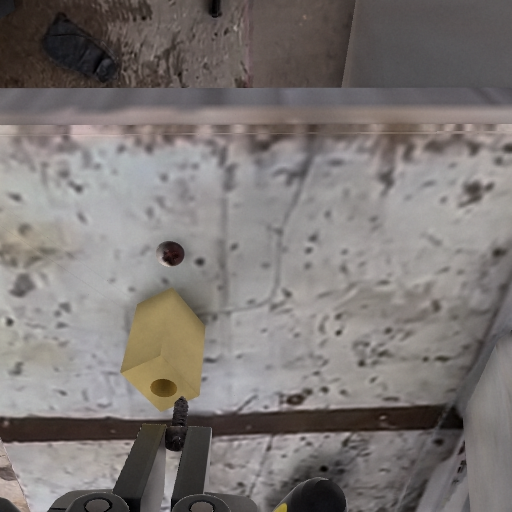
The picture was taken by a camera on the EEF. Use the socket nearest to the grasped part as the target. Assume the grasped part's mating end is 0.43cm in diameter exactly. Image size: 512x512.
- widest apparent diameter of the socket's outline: 27 px
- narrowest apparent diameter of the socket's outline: 18 px
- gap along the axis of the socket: 4.6 mm
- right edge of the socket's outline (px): (177, 389)
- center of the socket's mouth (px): (163, 388)
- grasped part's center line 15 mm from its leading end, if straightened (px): (176, 439)

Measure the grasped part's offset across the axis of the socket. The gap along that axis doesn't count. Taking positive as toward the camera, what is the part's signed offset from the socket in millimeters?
+2.2 mm
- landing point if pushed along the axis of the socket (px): (183, 385)
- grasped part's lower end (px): (182, 397)
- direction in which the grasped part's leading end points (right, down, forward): [-0.01, -0.56, 0.83]

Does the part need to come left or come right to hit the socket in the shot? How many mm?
Left, 5.9 mm

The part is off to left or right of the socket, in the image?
Right
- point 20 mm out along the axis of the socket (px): (154, 443)
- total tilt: 1°
